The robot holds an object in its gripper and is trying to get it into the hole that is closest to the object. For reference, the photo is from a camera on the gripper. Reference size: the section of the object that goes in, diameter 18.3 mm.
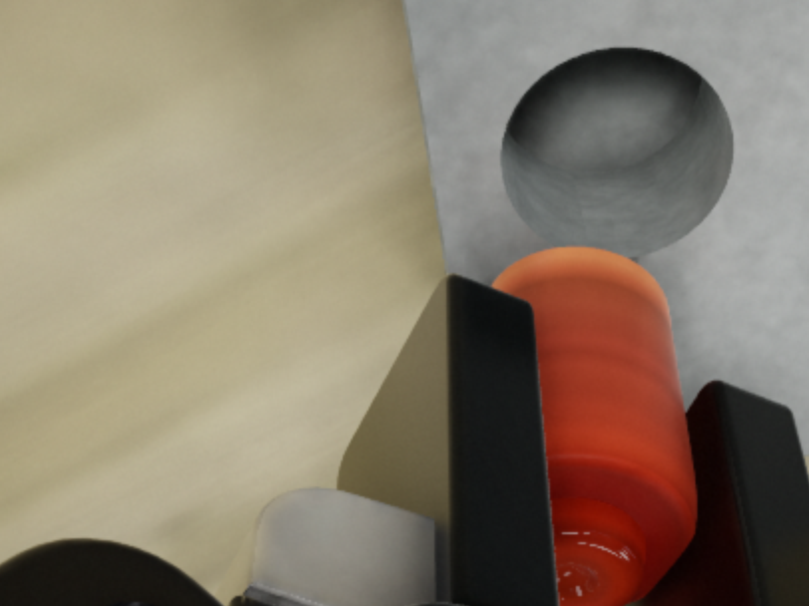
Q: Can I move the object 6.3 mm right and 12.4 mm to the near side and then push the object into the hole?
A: Not yet. Swing the object's tail end 9° right and 12° to the near side, pivoting on its leading end. Then make that move, and guide it straight in.
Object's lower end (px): (575, 313)
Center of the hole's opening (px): (617, 156)
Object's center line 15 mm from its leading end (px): (573, 446)
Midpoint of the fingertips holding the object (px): (560, 445)
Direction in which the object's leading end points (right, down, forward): [0.02, -0.65, 0.76]
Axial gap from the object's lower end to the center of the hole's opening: 2.2 mm
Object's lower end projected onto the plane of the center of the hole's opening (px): (573, 300)
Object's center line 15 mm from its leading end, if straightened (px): (594, 411)
